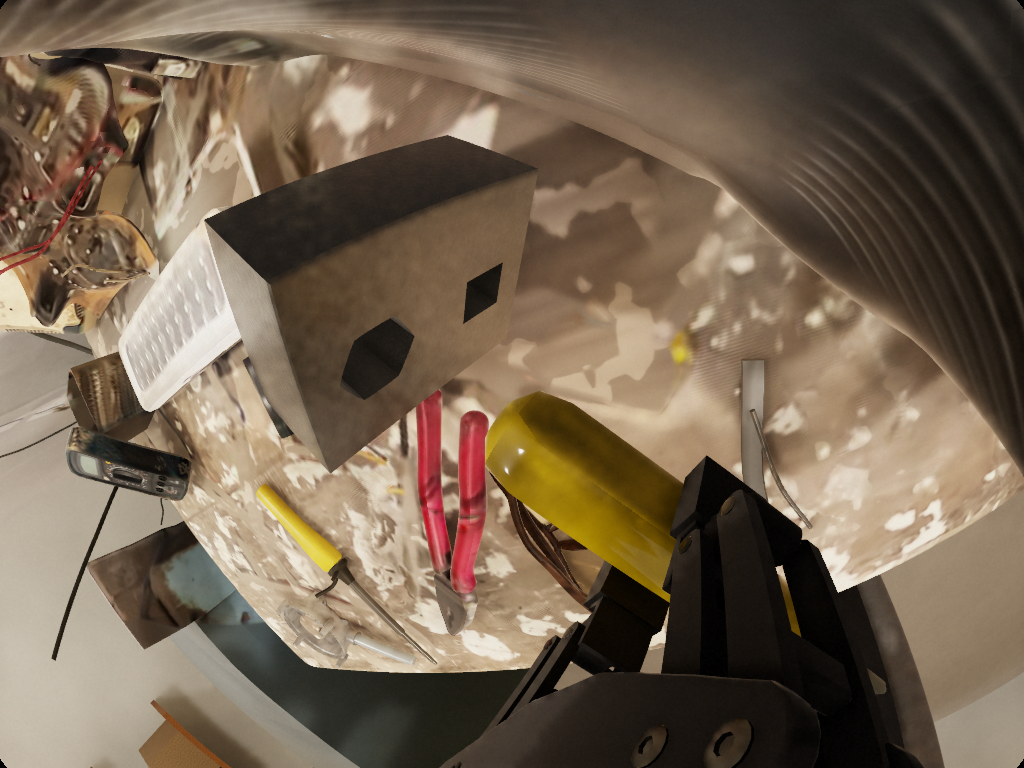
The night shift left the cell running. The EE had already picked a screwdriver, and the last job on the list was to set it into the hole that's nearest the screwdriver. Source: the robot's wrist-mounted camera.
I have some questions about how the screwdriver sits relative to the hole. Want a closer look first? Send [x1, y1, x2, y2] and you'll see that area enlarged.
[220, 200, 750, 730]
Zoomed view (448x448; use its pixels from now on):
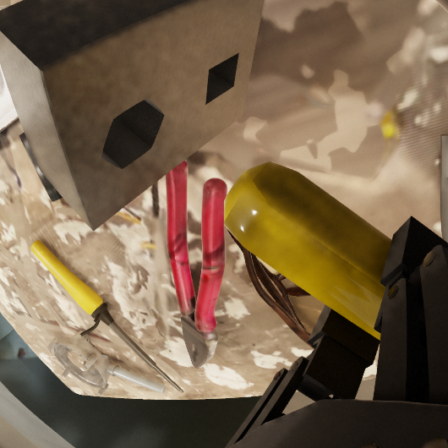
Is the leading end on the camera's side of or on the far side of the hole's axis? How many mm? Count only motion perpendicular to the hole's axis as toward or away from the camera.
camera's side, 6.7 mm
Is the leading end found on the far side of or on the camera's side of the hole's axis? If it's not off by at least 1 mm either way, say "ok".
camera's side
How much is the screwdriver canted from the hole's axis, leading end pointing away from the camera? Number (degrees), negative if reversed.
-8
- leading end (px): (237, 185)
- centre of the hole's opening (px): (134, 135)
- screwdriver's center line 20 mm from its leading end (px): (296, 229)
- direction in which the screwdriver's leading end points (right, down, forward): [-0.80, -0.57, 0.18]
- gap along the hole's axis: 41.5 mm
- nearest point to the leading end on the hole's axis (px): (227, 209)
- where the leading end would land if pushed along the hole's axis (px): (138, 110)
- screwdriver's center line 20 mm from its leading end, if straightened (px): (295, 229)
